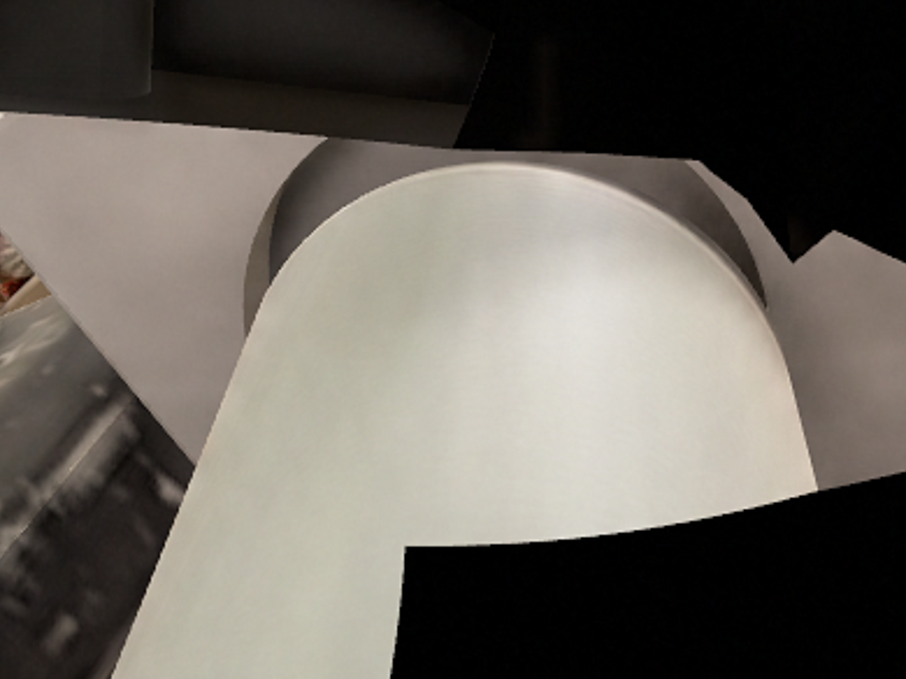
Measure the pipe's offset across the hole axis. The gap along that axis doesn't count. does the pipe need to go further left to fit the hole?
yes
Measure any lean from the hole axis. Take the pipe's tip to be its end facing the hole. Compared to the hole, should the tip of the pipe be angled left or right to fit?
Right.
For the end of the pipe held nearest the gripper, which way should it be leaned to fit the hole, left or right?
left
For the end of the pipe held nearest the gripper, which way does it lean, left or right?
right
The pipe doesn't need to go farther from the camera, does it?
No, it doesn't.
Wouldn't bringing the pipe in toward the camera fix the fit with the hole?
Yes
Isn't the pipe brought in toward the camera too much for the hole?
No
